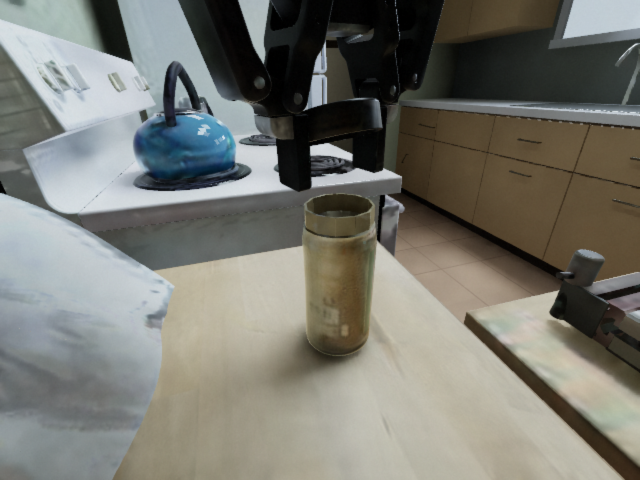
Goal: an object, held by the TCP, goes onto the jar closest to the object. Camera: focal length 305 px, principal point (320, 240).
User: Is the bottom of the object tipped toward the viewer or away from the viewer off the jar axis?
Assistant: toward
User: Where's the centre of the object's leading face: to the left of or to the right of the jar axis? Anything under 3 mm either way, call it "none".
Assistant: none
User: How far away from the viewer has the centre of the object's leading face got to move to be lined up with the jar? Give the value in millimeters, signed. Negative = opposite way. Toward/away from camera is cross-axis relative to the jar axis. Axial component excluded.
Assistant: 0.8
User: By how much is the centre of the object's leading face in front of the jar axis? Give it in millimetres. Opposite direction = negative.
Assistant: 0.8
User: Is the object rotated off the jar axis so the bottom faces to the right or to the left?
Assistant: right
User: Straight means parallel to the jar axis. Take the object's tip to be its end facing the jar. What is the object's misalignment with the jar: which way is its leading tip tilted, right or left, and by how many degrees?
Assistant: Right, 10 degrees
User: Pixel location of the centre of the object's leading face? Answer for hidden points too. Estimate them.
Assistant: (338, 139)
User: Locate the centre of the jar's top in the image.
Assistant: (339, 204)
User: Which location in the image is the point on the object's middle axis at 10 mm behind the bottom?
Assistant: (334, 120)
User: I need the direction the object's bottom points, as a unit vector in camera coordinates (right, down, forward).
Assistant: [0.18, 0.95, 0.26]
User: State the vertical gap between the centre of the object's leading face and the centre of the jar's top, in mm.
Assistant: 38.0
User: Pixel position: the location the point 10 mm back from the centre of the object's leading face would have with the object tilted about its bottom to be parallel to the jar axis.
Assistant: (338, 119)
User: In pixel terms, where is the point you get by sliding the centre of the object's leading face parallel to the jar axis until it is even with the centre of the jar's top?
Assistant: (337, 204)
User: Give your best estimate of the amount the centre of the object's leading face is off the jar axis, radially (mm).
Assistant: 1.1
